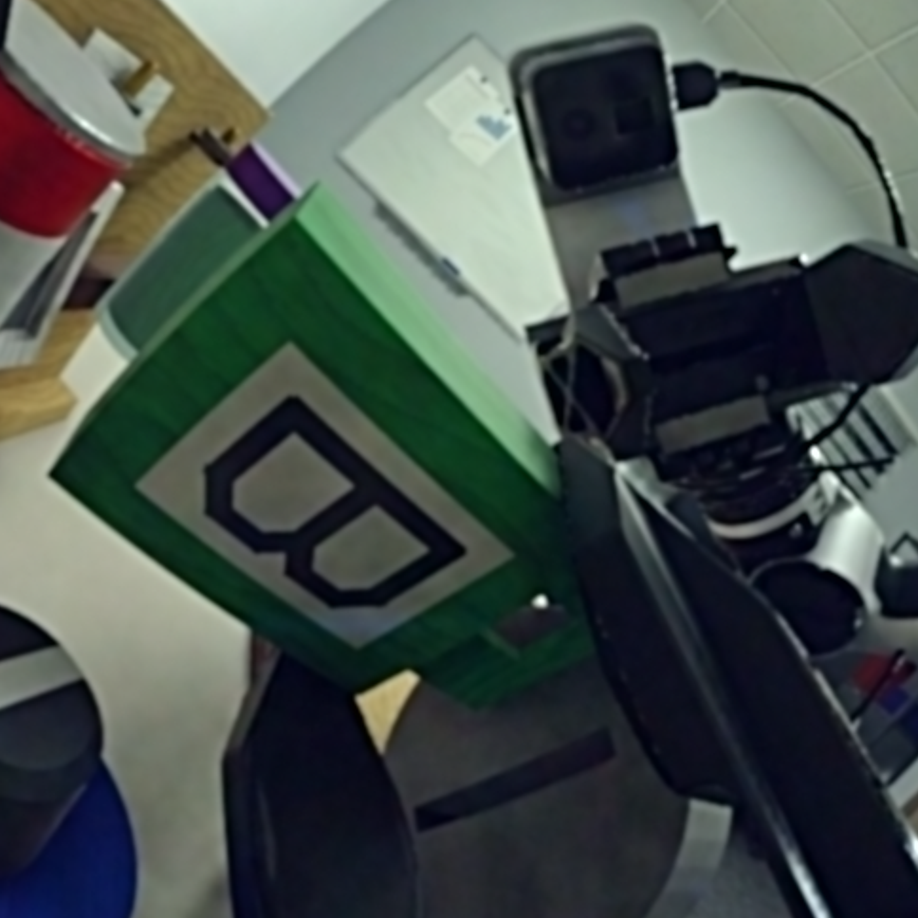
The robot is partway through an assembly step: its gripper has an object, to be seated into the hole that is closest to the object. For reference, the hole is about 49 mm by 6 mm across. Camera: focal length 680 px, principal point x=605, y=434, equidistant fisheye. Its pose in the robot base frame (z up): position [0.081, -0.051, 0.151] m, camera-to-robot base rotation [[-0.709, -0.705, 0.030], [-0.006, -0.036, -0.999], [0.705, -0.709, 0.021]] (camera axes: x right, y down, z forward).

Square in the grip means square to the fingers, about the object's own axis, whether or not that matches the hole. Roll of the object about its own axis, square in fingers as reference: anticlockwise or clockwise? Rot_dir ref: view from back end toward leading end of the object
Clockwise
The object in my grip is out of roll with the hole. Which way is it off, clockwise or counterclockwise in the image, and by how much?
Counterclockwise, by 2.2°.
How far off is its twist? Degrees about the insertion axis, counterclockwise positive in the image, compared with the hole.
+2.2
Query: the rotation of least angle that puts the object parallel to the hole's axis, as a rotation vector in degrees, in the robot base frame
[-3, 3, 6]
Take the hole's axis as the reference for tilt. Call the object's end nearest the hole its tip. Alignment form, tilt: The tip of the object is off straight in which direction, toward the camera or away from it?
The tip is off straight by 2.4° toward the camera.
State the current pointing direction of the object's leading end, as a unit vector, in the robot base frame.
[-0.79, -0.61, -0.08]
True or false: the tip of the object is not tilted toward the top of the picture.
True
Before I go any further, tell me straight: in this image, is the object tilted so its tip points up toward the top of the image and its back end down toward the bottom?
No
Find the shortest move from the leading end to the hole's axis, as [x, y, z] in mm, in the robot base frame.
[-5.2, 5.5, -28.1]
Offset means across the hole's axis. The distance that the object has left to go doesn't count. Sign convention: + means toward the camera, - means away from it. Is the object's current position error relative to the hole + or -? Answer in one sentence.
The error is +.
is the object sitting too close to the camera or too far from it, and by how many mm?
too close to the camera, 8.8 mm
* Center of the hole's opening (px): x=504, y=786
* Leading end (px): x=573, y=655
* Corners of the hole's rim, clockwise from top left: x=413, y=807, x=608, y=725, x=616, y=755, x=416, y=834
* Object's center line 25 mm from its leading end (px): x=487, y=588
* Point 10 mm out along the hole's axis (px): x=469, y=777
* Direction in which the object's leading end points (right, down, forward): [0.51, 0.63, 0.59]
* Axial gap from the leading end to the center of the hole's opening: 5.6 mm
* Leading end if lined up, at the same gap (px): x=485, y=781
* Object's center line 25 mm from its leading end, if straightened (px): x=484, y=606
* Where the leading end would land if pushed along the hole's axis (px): x=590, y=664
